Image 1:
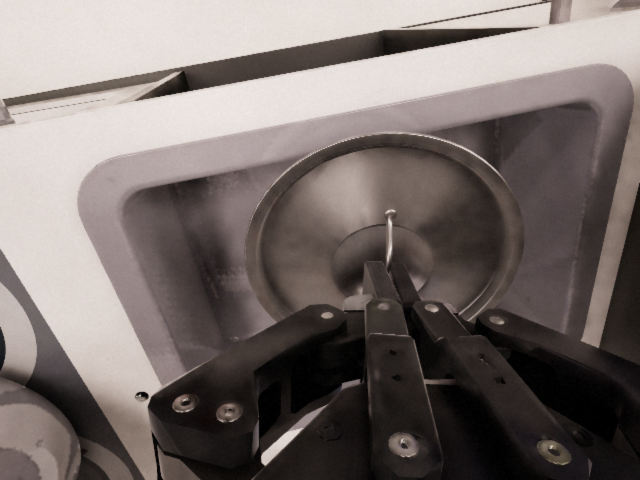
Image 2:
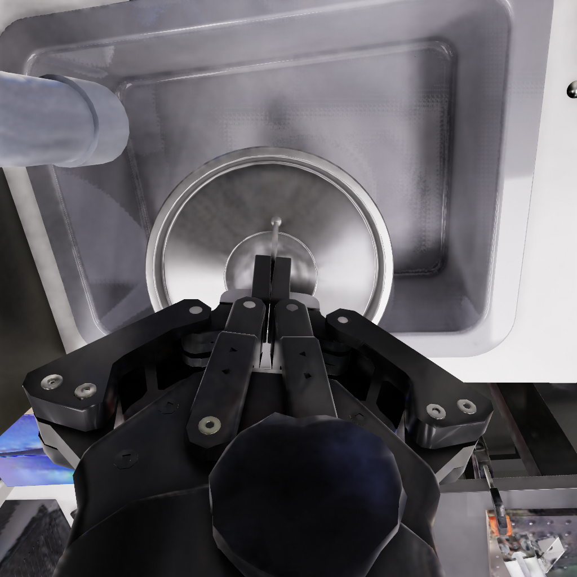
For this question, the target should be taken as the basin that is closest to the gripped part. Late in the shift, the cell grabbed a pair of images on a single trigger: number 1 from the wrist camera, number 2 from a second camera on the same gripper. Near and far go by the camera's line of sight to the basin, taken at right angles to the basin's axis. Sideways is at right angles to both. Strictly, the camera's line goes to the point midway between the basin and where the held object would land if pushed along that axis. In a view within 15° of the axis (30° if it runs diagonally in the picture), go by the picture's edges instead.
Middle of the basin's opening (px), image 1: (382, 288)
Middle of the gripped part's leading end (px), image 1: (379, 254)
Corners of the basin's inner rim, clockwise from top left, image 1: (106, 195), (606, 95), (560, 349), (212, 434)
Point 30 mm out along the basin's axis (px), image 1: (401, 324)
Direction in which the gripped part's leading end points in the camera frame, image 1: [0.02, -0.56, 0.83]
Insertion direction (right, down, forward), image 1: [-0.16, -0.45, 0.88]
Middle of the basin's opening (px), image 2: (262, 200)
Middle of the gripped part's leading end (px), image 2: (270, 272)
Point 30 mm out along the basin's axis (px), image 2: (248, 214)
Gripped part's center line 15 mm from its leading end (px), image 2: (271, 280)
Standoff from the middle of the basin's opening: 17.9 mm
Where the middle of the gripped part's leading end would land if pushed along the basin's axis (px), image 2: (276, 260)
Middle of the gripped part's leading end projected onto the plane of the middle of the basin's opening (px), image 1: (368, 237)

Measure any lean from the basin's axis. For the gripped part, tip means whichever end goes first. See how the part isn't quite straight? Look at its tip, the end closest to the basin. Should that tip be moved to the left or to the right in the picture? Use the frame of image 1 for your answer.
Left

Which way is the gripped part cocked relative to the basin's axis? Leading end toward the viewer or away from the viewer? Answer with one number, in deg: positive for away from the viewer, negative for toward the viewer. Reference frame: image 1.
-1

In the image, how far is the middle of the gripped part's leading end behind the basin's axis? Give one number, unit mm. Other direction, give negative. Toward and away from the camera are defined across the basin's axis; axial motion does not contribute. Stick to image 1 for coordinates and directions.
-32.2

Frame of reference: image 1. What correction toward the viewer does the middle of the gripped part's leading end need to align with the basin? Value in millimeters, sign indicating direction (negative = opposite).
-32.2
